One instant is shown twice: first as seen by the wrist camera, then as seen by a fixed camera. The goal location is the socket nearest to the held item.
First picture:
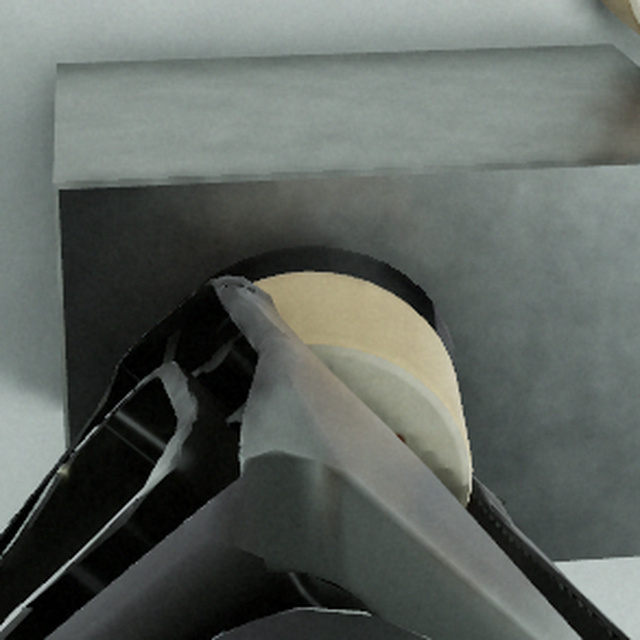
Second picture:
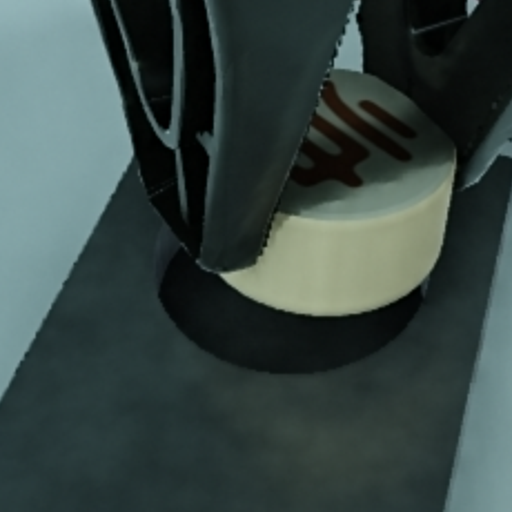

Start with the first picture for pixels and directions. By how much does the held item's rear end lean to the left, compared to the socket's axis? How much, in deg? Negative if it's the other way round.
9
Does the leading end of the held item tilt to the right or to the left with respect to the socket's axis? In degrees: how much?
right, 9°
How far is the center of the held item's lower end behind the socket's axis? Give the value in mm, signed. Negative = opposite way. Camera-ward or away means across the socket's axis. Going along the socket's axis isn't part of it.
-2.7
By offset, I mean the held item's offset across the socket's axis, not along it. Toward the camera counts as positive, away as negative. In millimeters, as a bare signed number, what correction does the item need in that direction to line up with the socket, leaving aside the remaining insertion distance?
-2.7
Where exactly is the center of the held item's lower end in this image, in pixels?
[313, 392]
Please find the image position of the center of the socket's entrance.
[300, 389]
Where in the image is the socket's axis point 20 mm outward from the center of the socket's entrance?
[341, 530]
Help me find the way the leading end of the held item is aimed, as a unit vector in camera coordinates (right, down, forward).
[0.07, -0.33, 0.94]
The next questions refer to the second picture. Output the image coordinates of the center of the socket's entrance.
[293, 255]
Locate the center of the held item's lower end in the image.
[320, 232]
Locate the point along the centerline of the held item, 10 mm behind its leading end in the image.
[328, 155]
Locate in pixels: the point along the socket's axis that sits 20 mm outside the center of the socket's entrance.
[297, 123]
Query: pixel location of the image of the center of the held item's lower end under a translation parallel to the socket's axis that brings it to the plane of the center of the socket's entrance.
[319, 263]
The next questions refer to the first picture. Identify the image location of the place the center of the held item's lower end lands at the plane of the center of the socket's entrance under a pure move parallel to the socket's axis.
[303, 361]
